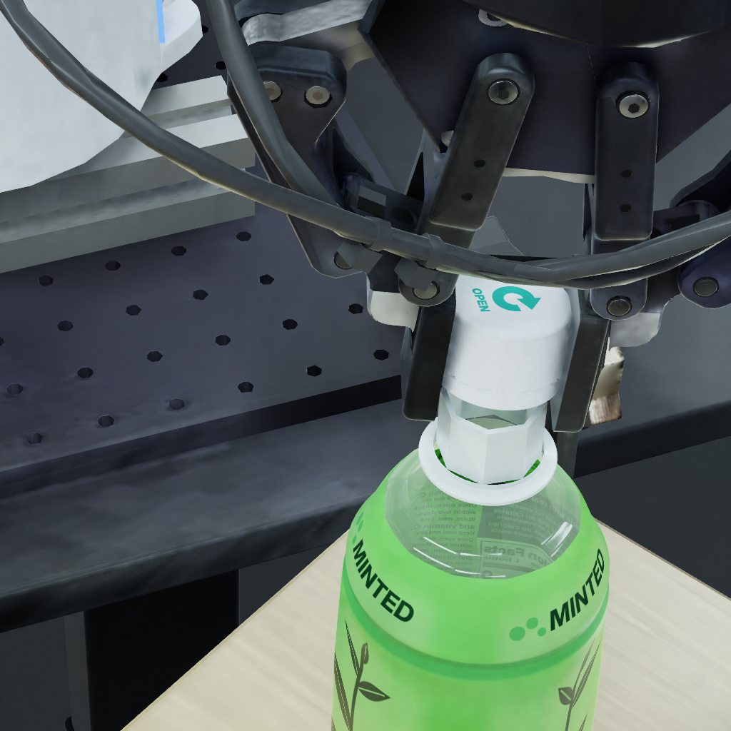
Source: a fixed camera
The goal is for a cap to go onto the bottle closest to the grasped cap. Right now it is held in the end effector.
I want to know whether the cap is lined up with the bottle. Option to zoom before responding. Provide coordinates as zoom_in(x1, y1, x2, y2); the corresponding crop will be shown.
zoom_in(400, 230, 600, 430)
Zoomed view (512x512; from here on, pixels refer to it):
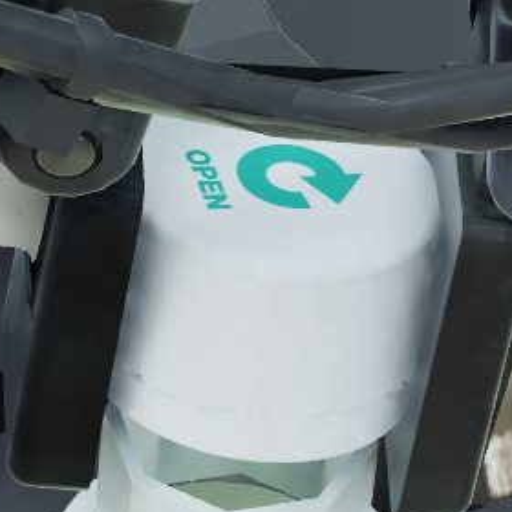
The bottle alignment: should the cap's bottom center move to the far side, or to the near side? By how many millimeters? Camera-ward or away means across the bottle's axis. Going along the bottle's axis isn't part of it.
near side, 0.2 mm
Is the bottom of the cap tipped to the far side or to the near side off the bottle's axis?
near side
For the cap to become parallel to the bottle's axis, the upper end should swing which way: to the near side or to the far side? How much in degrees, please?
near side, 8.1°
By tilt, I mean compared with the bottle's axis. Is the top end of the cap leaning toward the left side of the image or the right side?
Right side
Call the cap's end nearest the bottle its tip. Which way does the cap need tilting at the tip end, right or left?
Right
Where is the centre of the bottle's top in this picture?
(241, 426)
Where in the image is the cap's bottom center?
(247, 364)
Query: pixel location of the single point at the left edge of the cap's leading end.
(81, 340)
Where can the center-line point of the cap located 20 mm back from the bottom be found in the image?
(278, 180)
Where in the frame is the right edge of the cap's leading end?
(414, 388)
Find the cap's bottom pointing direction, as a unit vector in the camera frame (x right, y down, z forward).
[-0.11, 0.80, 0.59]
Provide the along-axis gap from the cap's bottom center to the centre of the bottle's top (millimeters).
7.5 mm
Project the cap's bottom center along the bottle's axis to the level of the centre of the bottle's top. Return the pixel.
(241, 425)
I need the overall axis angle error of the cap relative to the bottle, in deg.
8.7°
